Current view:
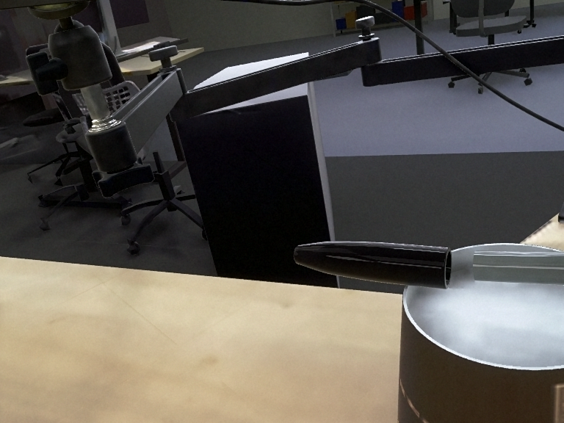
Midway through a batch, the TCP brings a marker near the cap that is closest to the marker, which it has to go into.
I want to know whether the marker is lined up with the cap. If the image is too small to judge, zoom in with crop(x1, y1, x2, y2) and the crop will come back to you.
crop(394, 180, 564, 350)
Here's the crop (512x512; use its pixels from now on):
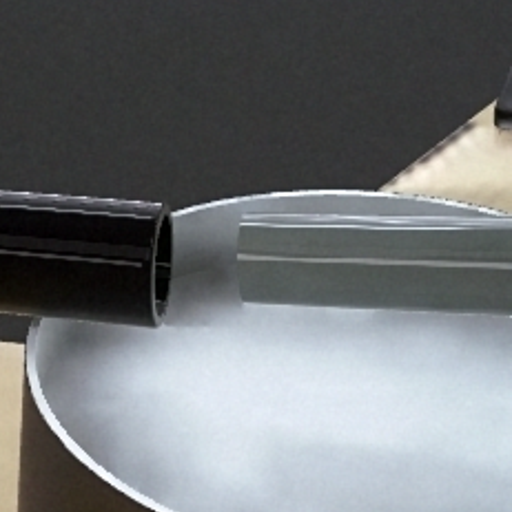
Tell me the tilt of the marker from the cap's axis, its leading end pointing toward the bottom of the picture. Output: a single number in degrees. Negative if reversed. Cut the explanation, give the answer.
+3.2
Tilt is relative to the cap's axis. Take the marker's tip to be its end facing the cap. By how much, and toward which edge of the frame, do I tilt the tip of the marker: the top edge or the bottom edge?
3.2° toward the top edge
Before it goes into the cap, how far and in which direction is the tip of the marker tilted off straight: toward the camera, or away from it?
3.1° away from the camera
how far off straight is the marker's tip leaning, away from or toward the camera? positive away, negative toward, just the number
+3.1°
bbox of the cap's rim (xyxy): [154, 214, 171, 316]
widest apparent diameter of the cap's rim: 103 px
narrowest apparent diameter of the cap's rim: 16 px
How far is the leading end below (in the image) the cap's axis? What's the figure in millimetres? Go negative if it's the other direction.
-1.5
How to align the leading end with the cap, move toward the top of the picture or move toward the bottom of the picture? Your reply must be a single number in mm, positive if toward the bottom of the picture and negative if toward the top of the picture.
+1.5
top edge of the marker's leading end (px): (245, 211)
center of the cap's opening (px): (163, 265)
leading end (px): (245, 257)
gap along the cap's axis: 7.7 mm
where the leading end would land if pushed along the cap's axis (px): (163, 250)
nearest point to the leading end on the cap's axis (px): (244, 272)
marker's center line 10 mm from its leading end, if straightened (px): (357, 267)
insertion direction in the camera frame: [-0.89, -0.05, 0.45]
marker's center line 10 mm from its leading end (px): (356, 261)
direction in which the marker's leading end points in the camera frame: [-0.87, 0.02, 0.50]
